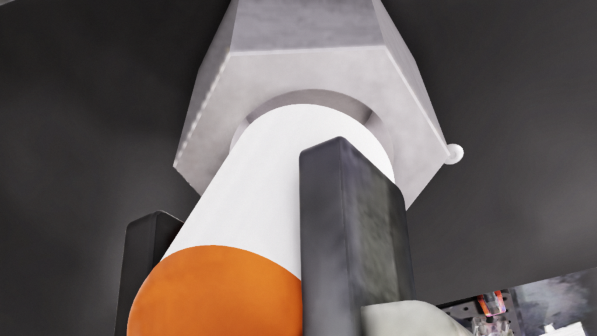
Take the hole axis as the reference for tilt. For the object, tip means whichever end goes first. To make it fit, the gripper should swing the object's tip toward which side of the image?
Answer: Left
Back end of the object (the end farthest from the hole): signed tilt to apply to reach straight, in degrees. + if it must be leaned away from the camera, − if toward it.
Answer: 7°
